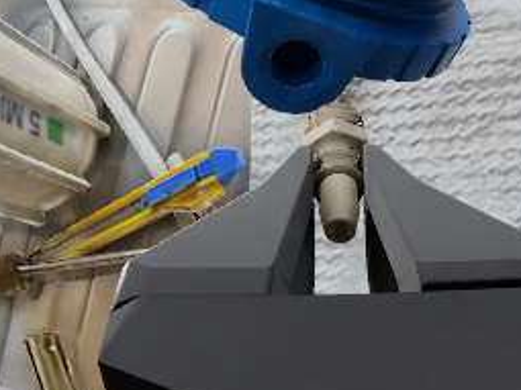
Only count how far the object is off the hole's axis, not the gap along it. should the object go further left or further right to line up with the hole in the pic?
further left
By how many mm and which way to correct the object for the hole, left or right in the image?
8.9 mm left
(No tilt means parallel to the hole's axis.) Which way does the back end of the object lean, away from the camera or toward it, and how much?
Toward the camera, 8 degrees.
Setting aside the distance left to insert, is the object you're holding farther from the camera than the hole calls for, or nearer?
Farther
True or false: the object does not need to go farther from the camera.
True
